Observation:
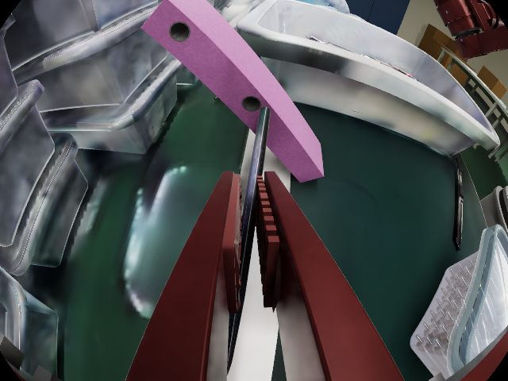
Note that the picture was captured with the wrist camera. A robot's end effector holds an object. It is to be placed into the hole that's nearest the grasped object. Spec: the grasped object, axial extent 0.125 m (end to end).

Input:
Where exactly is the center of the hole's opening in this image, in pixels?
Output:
(251, 103)
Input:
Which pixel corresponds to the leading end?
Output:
(265, 109)
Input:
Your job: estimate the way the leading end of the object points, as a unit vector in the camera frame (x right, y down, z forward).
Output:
[0.14, -0.92, 0.35]
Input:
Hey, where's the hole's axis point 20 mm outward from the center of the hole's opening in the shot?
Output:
(246, 128)
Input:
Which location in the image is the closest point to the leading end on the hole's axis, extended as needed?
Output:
(250, 107)
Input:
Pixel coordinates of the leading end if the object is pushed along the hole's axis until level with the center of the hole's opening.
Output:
(266, 105)
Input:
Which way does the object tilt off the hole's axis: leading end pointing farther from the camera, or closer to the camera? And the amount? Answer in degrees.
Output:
Closer, 9°
